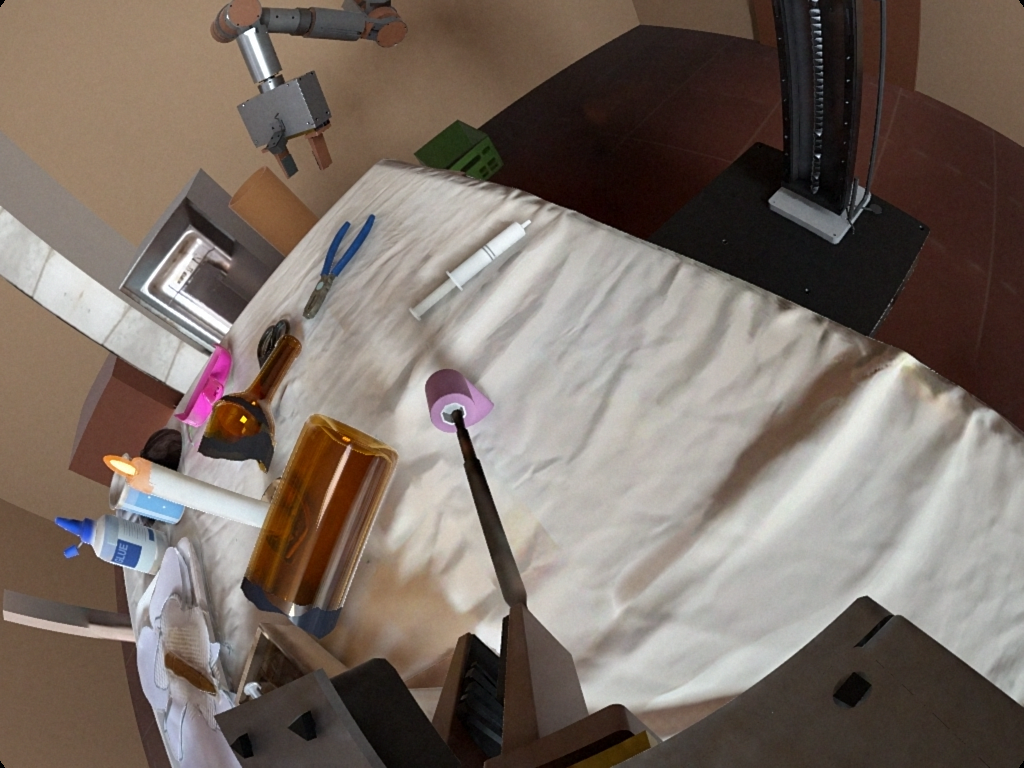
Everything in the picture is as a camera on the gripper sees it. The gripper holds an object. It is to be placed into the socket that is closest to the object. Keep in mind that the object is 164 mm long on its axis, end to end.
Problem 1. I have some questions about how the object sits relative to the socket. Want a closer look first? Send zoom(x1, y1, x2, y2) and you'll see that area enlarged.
zoom(410, 350, 510, 450)
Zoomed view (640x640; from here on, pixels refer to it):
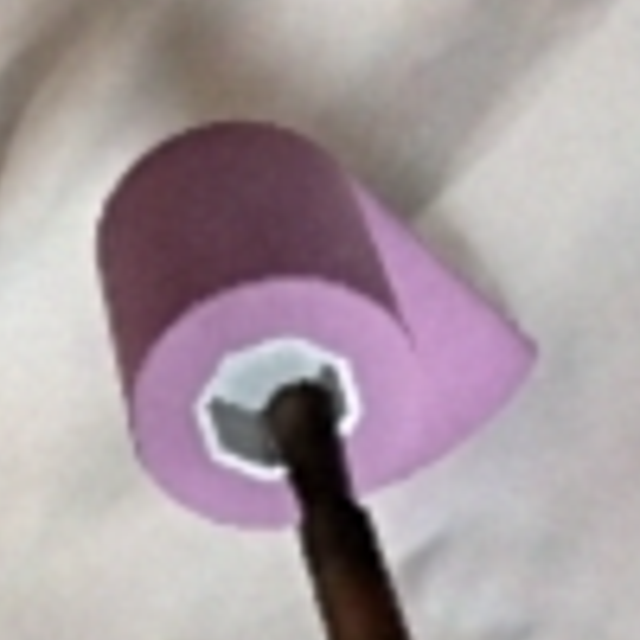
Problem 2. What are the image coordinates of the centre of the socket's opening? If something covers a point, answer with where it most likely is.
[278, 409]
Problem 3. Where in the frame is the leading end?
[298, 405]
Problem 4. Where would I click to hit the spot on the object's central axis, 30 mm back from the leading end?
[357, 602]
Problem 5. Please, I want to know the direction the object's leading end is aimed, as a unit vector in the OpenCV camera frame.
[-0.26, -0.47, 0.84]
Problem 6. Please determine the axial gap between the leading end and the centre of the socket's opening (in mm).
3.7 mm
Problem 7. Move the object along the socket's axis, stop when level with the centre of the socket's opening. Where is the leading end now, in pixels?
[291, 383]
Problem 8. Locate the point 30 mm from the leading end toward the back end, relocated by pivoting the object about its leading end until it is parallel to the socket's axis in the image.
[360, 604]
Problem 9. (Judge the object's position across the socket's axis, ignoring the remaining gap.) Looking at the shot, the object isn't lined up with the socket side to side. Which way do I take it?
Left
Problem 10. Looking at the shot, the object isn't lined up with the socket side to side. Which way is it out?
Right
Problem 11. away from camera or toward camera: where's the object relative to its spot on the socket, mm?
toward camera, 2.3 mm
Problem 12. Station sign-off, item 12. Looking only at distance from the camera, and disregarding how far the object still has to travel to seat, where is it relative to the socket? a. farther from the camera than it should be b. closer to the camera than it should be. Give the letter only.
b
